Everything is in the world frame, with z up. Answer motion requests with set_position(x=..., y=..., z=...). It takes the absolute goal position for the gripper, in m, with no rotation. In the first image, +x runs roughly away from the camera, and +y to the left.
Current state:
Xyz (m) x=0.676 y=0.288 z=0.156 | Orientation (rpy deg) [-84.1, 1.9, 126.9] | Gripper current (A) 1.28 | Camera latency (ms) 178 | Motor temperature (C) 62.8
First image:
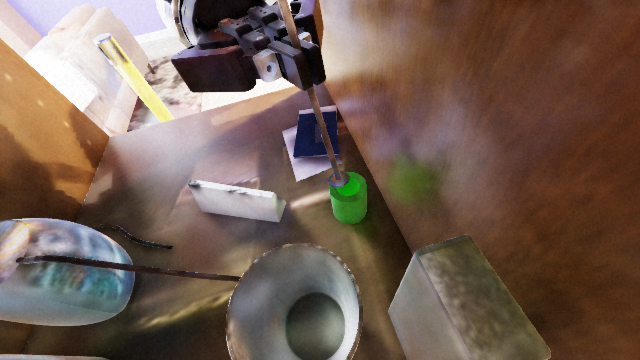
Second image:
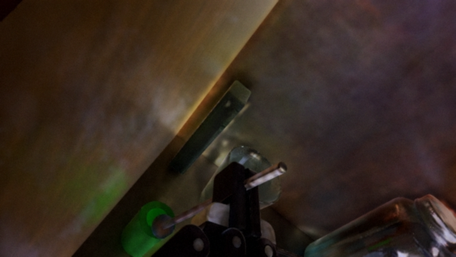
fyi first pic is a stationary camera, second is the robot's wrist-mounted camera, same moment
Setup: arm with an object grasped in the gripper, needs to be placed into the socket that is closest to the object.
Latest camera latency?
178 ms
